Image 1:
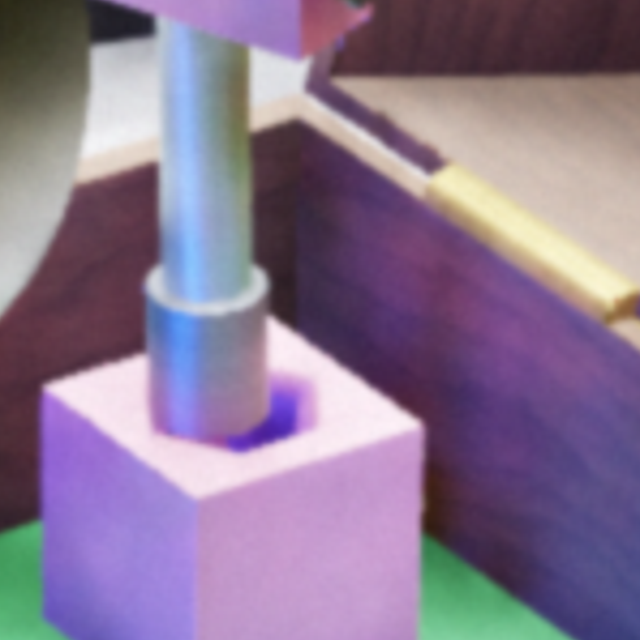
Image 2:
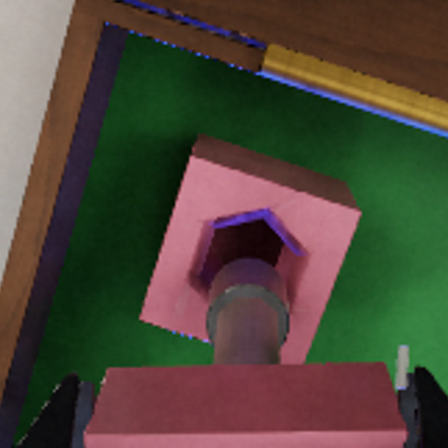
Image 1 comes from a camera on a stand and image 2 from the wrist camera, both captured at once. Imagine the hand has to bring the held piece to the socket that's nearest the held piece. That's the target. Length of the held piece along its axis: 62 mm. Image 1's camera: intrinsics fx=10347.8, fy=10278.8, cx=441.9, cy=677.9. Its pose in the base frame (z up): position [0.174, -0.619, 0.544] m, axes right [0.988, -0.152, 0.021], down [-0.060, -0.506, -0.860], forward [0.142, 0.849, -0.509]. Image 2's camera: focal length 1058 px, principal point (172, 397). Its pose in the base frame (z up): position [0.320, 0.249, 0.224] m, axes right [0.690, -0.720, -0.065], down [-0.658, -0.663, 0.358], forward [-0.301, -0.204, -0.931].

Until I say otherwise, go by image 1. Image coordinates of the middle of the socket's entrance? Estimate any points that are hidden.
(232, 404)
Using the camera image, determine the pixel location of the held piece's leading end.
(208, 410)
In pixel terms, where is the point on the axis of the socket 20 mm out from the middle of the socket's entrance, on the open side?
(234, 217)
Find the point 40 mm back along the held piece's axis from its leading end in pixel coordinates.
(203, 35)
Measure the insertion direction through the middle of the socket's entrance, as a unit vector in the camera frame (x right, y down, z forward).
[-0.02, 0.86, 0.51]
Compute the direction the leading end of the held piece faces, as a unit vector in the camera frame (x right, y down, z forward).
[0.00, 0.85, 0.52]
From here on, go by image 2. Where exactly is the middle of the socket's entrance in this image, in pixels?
(247, 267)
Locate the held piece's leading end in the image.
(248, 294)
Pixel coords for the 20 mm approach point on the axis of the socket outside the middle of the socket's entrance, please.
(247, 305)
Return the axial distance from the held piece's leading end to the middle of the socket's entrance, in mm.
1.0 mm
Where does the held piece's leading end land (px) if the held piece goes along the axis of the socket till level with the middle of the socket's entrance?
(248, 293)
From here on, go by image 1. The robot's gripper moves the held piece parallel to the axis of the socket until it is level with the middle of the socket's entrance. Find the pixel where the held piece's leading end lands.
(208, 420)
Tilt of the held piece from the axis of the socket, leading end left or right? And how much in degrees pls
right, 1.2°
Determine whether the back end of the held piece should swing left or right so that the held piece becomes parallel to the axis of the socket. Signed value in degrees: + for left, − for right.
-1.2
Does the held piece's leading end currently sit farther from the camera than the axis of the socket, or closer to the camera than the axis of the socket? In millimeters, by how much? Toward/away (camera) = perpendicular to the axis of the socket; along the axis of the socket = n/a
closer, 3.1 mm
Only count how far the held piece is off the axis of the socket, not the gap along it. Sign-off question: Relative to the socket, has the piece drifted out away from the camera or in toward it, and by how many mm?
In toward the camera, 3.1 mm
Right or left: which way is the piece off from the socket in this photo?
It's off to the left.
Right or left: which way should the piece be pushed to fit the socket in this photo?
It should be pushed to the right.
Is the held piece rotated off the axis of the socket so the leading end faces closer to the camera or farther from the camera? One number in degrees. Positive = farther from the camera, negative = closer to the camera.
1.0
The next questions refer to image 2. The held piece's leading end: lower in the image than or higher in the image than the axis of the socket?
lower
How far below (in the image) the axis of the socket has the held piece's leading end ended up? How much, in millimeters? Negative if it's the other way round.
3.8
